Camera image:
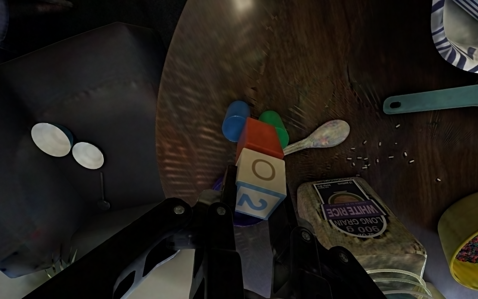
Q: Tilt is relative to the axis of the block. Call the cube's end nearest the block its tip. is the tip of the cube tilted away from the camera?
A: no
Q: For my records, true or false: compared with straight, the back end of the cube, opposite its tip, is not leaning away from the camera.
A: False
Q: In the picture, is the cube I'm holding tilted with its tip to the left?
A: No
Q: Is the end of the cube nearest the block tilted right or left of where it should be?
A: right
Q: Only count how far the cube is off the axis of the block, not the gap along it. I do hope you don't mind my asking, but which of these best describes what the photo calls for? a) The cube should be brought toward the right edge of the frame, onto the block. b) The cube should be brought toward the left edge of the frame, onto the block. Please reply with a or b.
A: a
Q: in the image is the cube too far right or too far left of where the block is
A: too far left
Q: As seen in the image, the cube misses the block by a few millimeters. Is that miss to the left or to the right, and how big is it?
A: To the left, 2 mm
